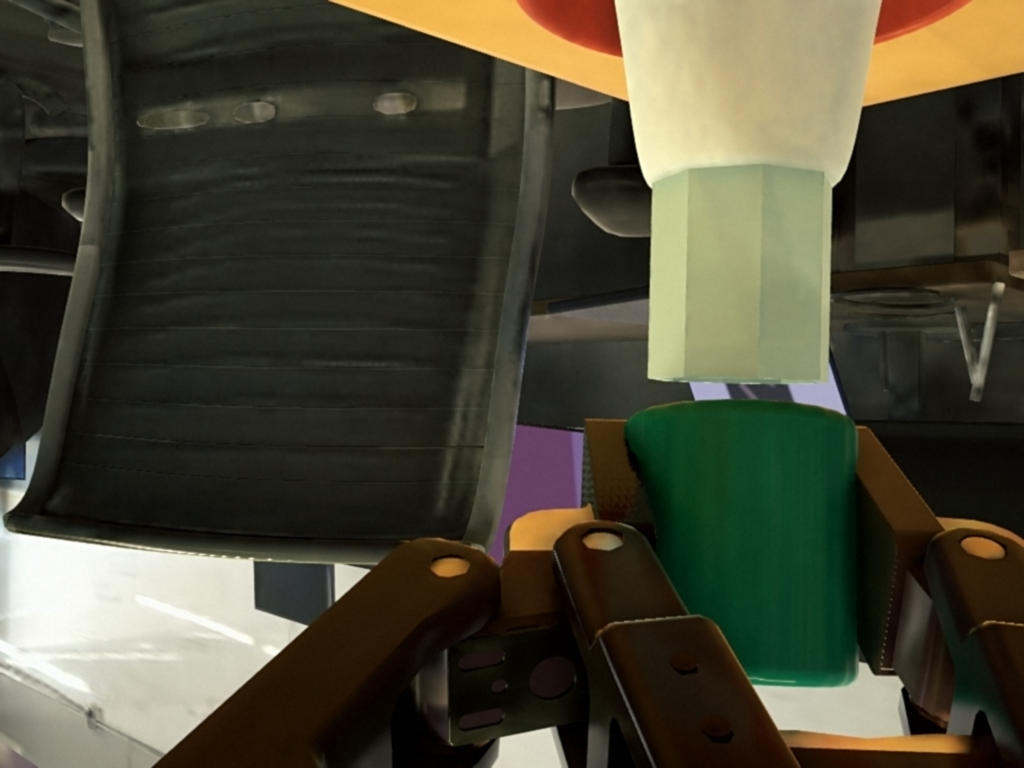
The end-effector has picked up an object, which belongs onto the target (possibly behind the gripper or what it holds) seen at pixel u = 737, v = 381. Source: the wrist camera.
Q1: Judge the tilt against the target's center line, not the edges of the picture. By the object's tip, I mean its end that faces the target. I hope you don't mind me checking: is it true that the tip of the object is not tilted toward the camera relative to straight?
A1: Yes

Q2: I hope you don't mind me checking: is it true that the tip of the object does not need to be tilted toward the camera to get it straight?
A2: No

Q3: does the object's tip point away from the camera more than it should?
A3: yes
